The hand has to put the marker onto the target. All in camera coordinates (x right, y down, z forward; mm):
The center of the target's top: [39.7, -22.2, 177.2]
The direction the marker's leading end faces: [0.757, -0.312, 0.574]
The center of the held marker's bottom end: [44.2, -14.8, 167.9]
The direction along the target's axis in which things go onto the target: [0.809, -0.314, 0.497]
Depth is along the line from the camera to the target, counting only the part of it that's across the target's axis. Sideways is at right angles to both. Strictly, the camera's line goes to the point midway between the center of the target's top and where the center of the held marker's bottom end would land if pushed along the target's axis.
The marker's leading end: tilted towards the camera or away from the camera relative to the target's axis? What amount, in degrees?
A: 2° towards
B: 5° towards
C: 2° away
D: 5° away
D
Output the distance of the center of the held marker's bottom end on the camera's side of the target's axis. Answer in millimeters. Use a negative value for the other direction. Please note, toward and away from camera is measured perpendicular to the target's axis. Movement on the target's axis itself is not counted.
8.9
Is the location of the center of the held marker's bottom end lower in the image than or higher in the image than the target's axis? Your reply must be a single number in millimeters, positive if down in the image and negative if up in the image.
8.3
